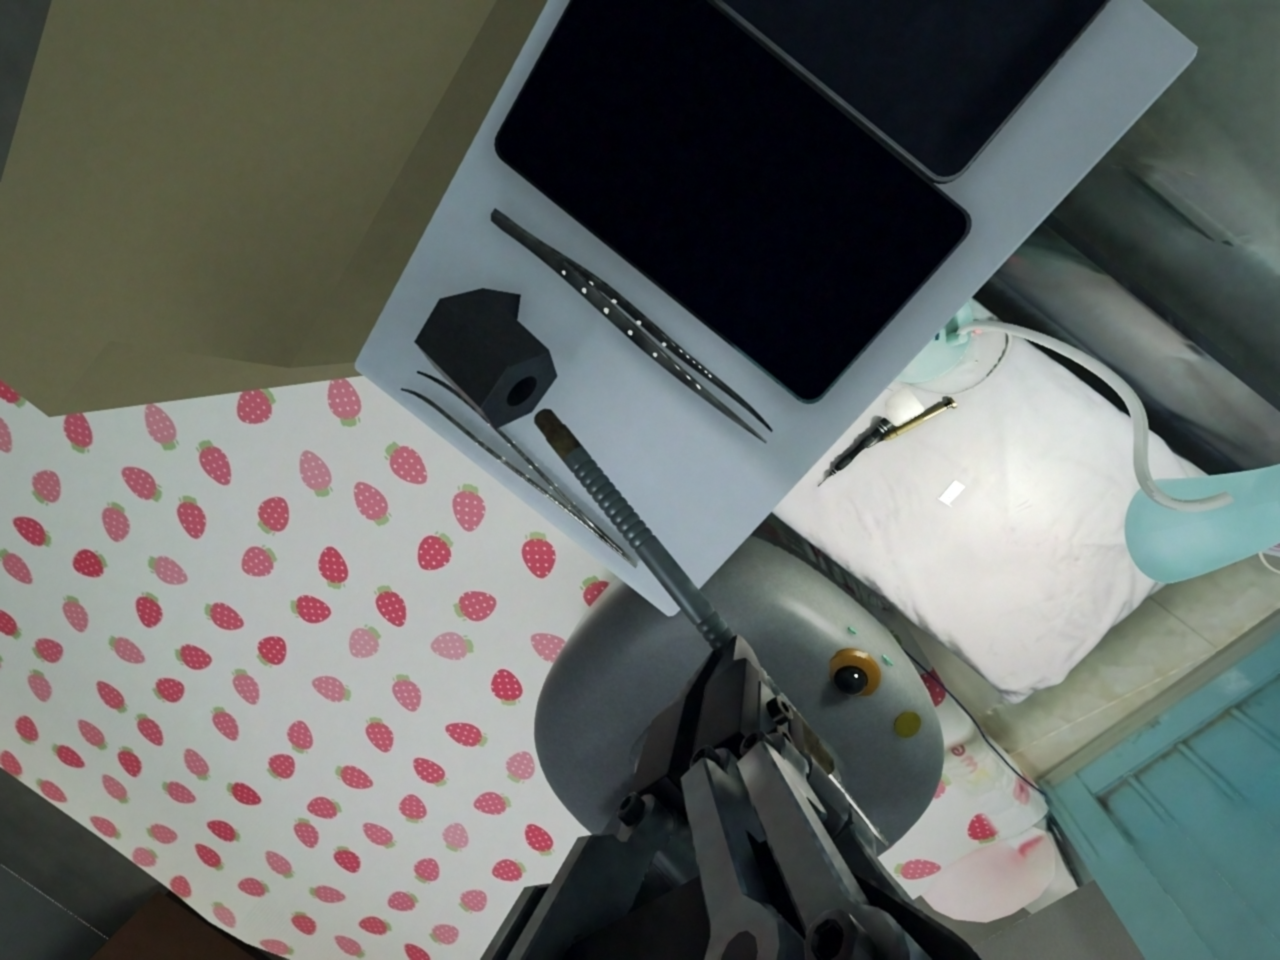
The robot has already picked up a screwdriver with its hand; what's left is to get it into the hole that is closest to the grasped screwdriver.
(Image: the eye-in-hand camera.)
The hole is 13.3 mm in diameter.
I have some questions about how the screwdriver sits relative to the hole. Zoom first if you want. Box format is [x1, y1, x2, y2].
[460, 330, 610, 480]
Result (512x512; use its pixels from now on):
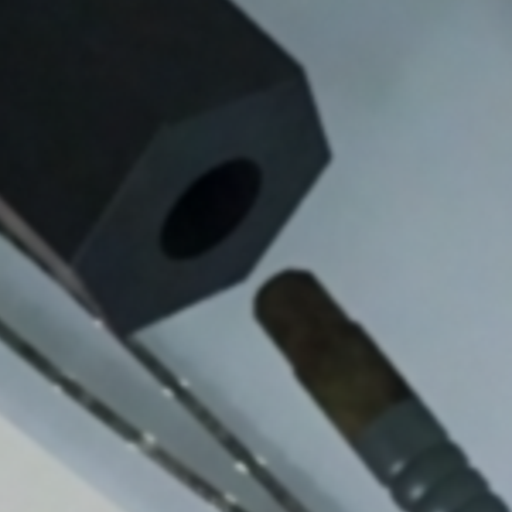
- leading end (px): (275, 286)
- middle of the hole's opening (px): (211, 209)
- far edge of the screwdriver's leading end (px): (285, 295)
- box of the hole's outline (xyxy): [160, 157, 261, 260]
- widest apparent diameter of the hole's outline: 130 px
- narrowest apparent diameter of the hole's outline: 63 px
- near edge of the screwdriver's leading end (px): (265, 276)
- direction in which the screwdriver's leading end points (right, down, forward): [-0.63, -0.76, 0.16]
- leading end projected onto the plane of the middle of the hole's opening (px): (182, 195)
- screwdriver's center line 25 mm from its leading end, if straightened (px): (451, 457)

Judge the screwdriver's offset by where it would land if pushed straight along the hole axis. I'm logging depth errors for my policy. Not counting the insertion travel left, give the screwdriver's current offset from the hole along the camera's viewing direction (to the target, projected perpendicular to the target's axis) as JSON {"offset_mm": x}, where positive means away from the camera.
{"offset_mm": -6.3}

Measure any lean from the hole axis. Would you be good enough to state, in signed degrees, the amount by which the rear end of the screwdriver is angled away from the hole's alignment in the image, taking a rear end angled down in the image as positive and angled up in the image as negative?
+6.6°

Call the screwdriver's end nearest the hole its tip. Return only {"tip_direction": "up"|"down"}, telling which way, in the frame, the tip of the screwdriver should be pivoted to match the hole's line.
{"tip_direction": "down"}

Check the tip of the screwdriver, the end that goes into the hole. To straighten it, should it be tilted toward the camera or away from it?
Away from it

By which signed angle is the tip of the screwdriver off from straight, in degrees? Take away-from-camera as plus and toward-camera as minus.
-3.3°
